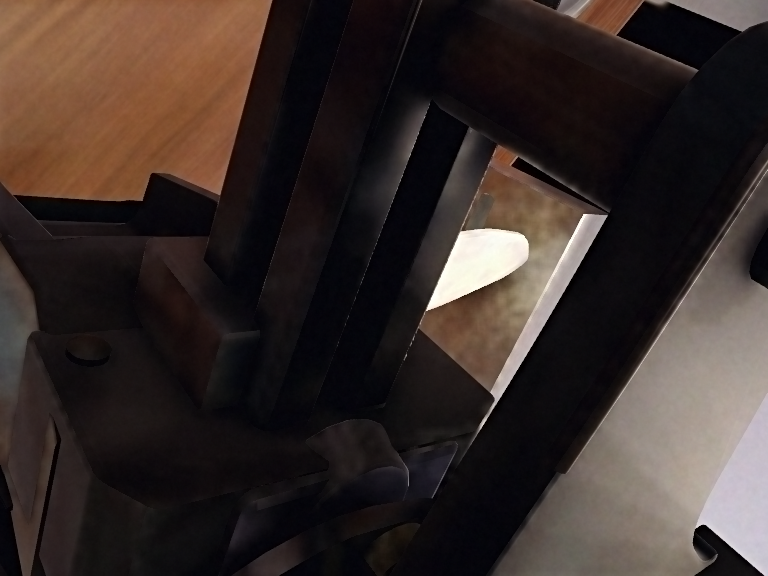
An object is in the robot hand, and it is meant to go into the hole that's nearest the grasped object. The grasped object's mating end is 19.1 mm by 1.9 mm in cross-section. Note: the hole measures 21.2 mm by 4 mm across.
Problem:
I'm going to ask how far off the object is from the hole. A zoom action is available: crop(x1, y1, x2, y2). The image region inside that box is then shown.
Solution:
crop(410, 150, 640, 380)
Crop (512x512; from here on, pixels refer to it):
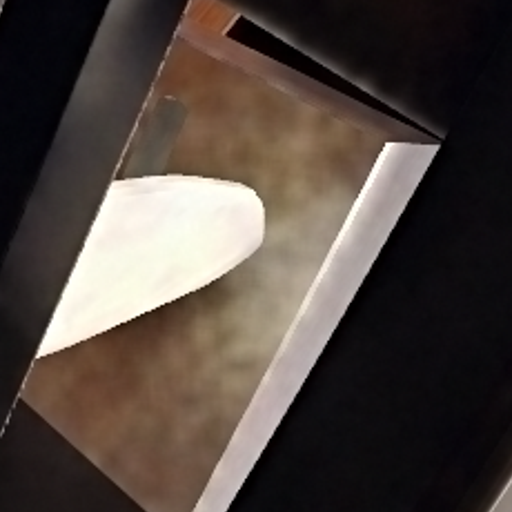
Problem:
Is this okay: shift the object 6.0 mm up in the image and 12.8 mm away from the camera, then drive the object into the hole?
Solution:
Not yet. Tilt the object's rear end 12° towards the camera, pivoting on its leading end. Twist it 19° counterclockwise, as seen from its rear end. Then make that move, and push it straight in.
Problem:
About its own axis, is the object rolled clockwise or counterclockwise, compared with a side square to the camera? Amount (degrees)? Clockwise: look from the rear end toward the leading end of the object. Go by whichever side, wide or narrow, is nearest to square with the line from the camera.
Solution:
35° counterclockwise
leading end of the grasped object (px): (252, 244)
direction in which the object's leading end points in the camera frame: [0.66, -0.11, 0.75]
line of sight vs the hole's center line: 22°
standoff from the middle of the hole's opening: 1.1 mm
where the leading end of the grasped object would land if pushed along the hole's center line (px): (256, 243)
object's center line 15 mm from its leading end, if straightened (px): (200, 250)
